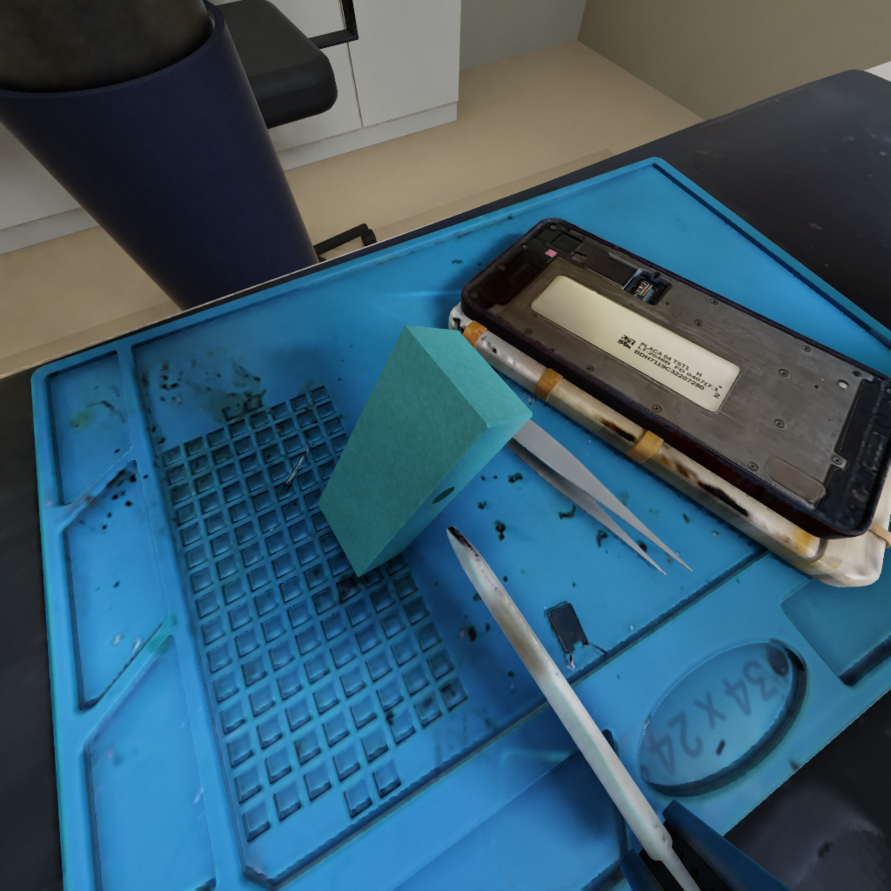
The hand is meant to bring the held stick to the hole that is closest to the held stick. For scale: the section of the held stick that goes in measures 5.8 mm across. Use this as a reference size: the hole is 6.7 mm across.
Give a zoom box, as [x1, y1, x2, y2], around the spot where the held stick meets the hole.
[370, 440, 520, 590]
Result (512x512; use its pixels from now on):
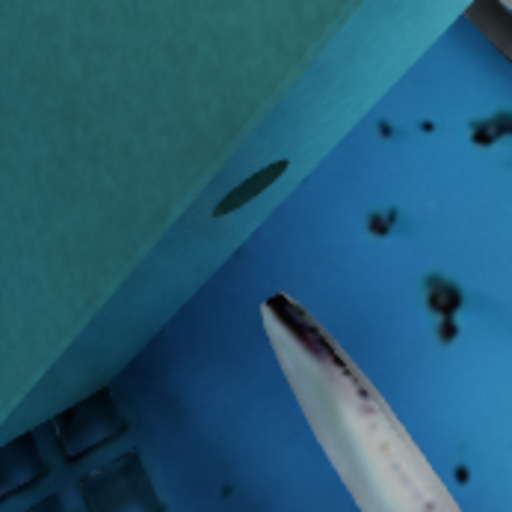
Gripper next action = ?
Tilt the held stick's tail end 7° towards the camera, pivoting on its leading end. Shift the held stick 3.4 mm right and 8.7 mm towards the camera. Then slide it straight in.
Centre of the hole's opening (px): (250, 188)
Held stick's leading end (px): (270, 297)
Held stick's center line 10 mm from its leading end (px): (346, 413)
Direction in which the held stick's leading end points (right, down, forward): [-0.56, -0.80, 0.20]
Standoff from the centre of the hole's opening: 5.9 mm
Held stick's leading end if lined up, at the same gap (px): (299, 257)
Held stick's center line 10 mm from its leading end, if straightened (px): (348, 412)
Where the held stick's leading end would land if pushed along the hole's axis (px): (227, 234)
